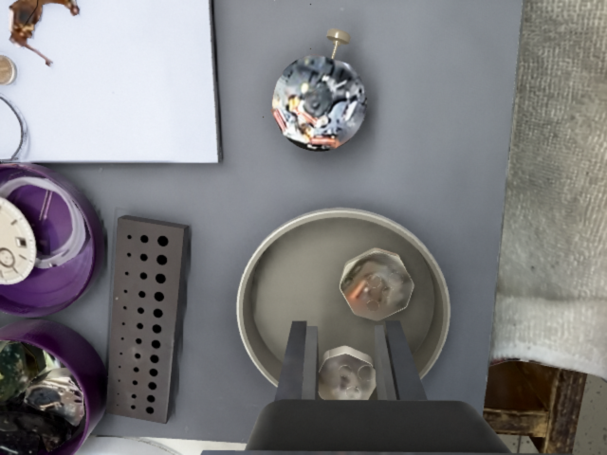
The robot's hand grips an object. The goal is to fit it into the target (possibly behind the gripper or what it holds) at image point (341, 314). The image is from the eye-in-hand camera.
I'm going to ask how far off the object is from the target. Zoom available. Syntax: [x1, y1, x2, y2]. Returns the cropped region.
[160, 95, 520, 455]
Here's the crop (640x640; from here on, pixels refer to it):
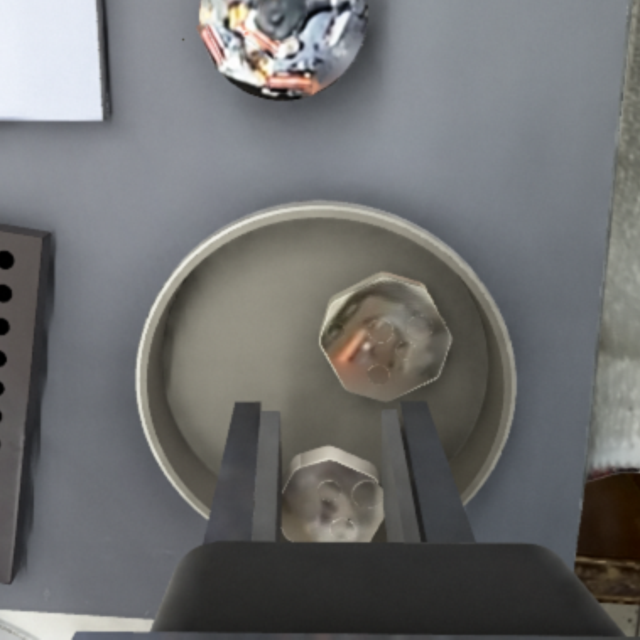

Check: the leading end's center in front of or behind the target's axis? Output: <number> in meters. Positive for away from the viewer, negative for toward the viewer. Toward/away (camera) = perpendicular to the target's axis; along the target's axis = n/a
0.0104

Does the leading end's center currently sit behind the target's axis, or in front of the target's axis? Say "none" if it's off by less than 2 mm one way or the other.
behind

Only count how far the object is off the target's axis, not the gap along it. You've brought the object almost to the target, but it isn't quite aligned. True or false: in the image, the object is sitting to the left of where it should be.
False

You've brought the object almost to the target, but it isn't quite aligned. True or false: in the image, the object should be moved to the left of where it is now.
True

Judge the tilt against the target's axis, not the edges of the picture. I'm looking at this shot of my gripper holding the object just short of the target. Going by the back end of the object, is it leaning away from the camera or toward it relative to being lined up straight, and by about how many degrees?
Away from the camera, 4.3°

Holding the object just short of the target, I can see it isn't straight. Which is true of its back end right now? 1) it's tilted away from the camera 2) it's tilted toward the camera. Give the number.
1

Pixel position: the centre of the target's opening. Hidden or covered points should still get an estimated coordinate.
(322, 390)

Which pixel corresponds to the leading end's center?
(329, 494)

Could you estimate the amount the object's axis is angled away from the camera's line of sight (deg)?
33.2°

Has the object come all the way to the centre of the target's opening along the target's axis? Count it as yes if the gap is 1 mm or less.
no

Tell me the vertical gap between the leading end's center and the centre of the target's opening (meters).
0.0183 m

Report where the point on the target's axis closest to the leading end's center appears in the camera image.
(323, 434)

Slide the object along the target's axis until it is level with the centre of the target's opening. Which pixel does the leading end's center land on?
(328, 444)
